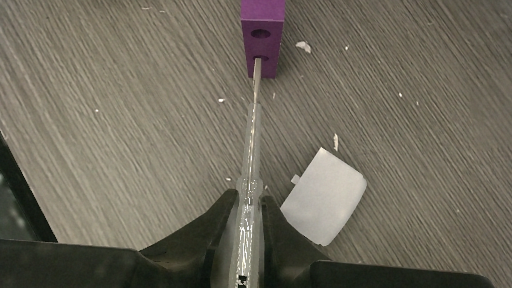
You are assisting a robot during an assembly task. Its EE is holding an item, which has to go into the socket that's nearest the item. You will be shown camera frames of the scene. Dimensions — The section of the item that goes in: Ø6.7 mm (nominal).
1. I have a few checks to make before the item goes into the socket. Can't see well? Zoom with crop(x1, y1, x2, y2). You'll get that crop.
crop(210, 40, 310, 140)
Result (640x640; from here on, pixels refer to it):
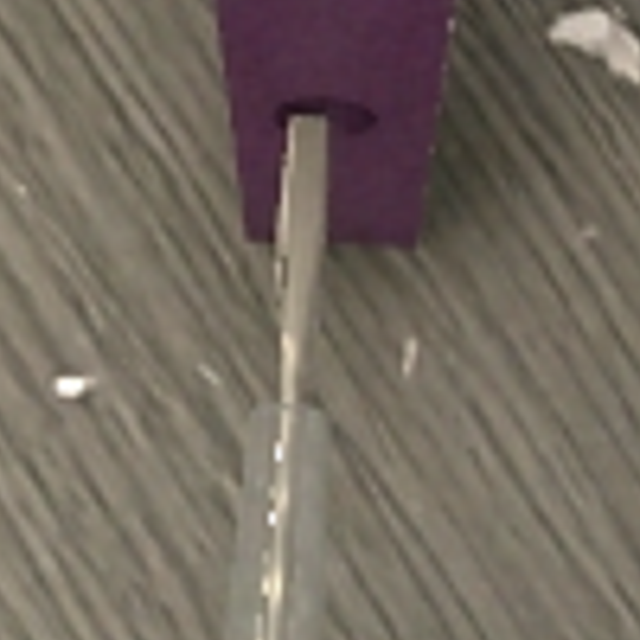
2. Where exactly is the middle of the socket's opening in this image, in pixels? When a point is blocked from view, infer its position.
(324, 118)
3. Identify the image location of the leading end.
(310, 118)
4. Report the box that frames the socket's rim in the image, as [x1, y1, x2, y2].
[271, 98, 377, 138]
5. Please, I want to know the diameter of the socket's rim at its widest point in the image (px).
106
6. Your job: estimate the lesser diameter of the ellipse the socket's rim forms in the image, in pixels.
40
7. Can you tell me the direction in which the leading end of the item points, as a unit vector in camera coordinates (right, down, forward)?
[0.07, -1.00, 0.07]
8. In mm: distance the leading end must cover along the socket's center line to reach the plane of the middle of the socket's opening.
3 mm
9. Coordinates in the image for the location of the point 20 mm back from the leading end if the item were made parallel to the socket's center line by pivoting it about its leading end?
(298, 371)
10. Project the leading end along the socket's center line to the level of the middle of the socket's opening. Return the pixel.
(311, 85)
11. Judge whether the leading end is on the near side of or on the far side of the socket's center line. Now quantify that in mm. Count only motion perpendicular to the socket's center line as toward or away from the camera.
7 mm to the near side
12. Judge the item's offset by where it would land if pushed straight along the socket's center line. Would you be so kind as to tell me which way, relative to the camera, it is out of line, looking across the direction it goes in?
Toward the camera
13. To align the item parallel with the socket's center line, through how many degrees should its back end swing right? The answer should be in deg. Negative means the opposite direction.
1
